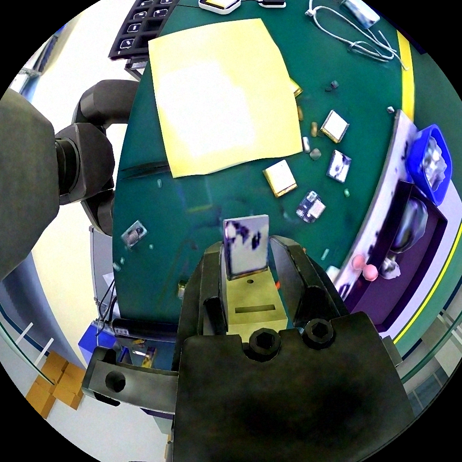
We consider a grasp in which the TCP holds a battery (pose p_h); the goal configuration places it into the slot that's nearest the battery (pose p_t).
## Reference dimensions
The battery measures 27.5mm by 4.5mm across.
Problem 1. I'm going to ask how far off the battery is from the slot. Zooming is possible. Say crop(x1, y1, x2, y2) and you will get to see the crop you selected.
crop(150, 200, 300, 350)
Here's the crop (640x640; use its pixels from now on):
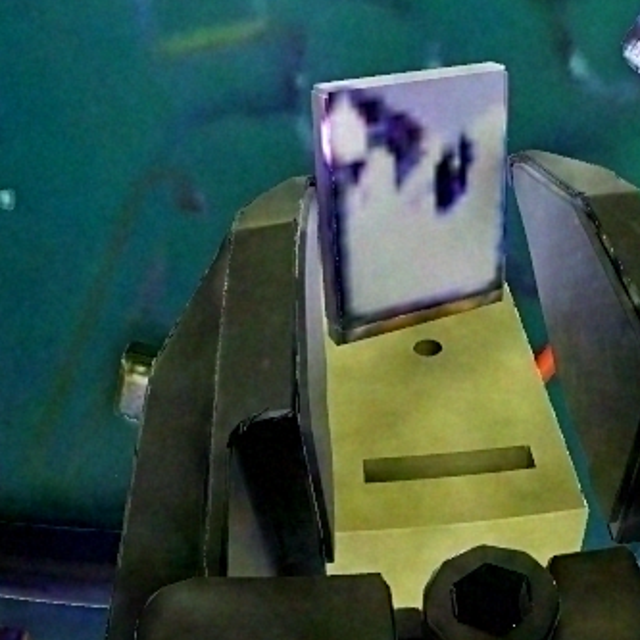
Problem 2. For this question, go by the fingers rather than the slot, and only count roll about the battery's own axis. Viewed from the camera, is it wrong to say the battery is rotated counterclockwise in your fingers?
No
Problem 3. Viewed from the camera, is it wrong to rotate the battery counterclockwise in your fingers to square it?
Yes
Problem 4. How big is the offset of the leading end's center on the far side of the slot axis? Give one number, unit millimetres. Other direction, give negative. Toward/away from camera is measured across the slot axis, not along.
-1
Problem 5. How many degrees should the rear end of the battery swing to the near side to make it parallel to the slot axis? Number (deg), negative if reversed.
6.1
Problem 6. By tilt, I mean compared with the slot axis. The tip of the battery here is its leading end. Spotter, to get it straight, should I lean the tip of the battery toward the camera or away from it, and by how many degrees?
Away from the camera, 6.1°
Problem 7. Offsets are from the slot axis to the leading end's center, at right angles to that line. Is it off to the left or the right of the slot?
left
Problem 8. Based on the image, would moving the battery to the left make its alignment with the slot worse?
Yes
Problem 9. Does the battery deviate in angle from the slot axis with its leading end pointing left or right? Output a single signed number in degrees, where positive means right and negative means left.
0.0
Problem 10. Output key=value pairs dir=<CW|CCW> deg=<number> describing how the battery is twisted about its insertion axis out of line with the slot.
dir=CCW deg=22.6
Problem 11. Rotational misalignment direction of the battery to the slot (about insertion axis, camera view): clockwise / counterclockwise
counterclockwise
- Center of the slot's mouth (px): (449, 464)
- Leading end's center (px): (418, 318)
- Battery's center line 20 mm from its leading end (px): (416, 190)
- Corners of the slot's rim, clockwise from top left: (362, 459), (529, 444), (536, 467), (364, 483)
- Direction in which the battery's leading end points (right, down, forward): [0.05, 0.97, 0.25]
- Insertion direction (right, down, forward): [0.06, 0.93, 0.35]
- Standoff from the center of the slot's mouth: 31 mm
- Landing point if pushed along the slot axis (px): (419, 467)
